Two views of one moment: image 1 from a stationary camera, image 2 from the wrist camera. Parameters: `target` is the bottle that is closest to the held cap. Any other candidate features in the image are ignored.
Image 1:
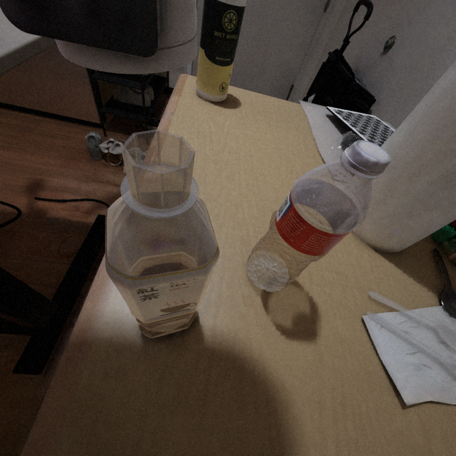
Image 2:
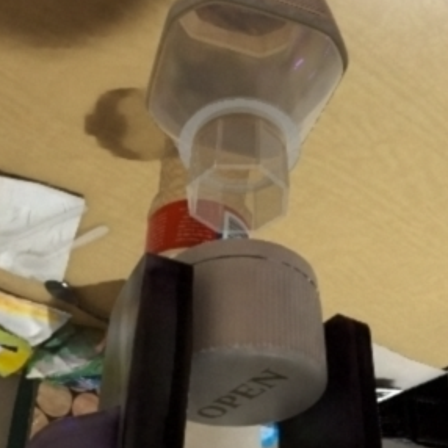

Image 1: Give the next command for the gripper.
Tilt the held cap's tail end 6° right, pivoting on its leading end. Move the held cap 0.54 cm right and 0.19 cm farther from the camera. Then slide it straight on.
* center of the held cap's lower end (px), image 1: (132, 48)
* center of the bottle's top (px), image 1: (159, 149)
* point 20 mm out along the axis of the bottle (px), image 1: (157, 90)
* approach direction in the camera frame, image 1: [-0.22, 0.57, 0.79]
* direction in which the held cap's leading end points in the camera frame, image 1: [-0.11, 0.56, 0.82]
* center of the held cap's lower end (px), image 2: (236, 294)
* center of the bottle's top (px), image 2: (238, 201)
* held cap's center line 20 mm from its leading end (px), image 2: (239, 390)
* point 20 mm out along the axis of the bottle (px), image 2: (236, 270)
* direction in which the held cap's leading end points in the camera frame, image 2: [-0.06, -0.78, 0.63]
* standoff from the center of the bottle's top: 2.98 cm
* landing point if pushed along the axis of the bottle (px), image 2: (238, 184)
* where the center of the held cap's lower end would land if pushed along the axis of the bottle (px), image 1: (144, 152)
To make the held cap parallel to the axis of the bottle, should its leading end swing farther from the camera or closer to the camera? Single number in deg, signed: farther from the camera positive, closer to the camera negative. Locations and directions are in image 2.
-6
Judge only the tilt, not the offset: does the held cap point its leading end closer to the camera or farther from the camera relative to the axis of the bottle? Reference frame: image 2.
farther
